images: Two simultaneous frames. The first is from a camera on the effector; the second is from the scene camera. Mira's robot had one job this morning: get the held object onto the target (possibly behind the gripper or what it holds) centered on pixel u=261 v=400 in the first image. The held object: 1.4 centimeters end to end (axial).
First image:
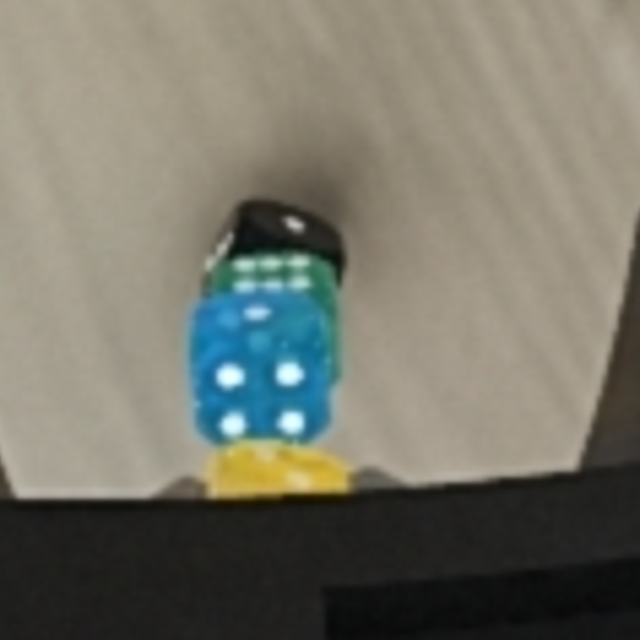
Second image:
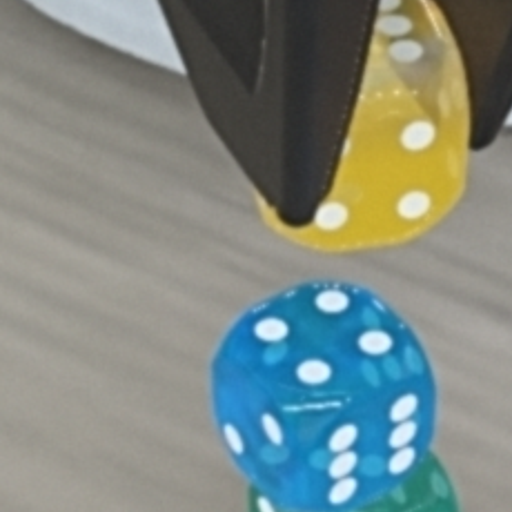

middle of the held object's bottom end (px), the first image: [270, 497]
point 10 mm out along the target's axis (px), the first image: [264, 447]
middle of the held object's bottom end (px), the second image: [348, 194]
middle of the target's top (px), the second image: [323, 335]
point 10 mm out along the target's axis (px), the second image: [324, 237]
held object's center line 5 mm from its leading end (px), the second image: [349, 138]
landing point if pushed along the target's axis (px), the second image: [345, 352]
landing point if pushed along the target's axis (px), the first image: [266, 420]

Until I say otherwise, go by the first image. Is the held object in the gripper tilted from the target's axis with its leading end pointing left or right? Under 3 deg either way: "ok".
ok

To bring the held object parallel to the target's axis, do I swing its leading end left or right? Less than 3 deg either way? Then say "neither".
neither

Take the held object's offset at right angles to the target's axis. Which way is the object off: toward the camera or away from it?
Away from the camera, 3 mm.

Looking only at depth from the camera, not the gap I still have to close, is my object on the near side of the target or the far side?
It's on the far side.
